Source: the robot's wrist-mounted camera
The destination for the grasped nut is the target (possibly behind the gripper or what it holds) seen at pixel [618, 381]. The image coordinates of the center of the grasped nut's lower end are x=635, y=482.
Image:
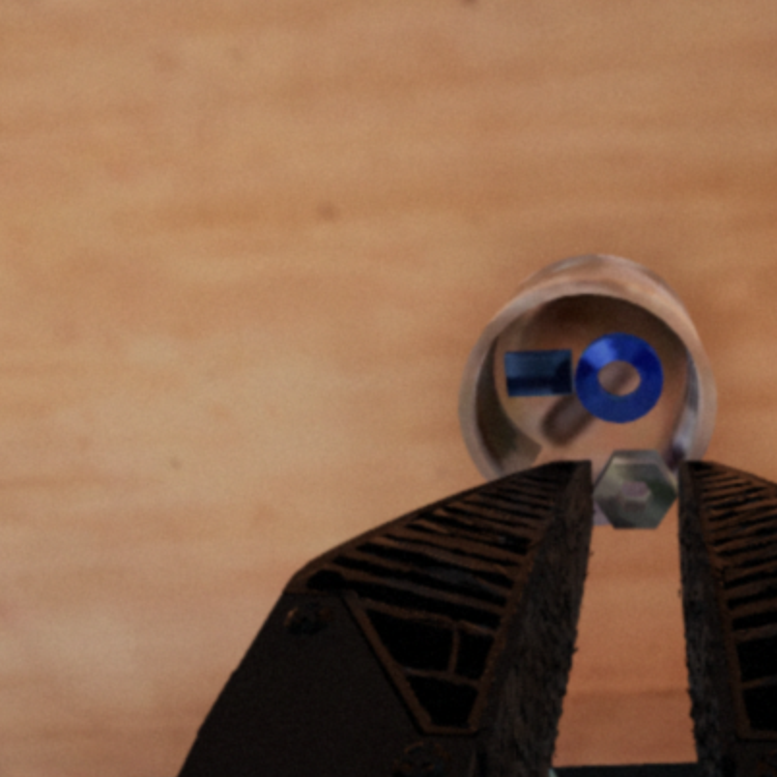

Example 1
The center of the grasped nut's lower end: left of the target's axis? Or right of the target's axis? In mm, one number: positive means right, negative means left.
5
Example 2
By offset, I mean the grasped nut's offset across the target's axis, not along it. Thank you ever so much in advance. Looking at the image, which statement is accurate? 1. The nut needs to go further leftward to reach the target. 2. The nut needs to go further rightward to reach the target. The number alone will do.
1
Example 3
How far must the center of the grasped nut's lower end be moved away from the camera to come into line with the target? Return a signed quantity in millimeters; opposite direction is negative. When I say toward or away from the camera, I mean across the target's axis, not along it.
-8
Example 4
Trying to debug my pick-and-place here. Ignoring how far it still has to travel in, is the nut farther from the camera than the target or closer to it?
Farther
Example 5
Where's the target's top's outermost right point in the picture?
x=662, y=388
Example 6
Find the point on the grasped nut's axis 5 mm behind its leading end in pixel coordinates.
x=634, y=497
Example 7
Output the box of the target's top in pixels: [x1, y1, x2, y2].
[574, 339, 662, 423]
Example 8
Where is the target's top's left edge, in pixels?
x=574, y=375
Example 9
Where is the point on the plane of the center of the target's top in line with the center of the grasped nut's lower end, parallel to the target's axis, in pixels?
x=641, y=425
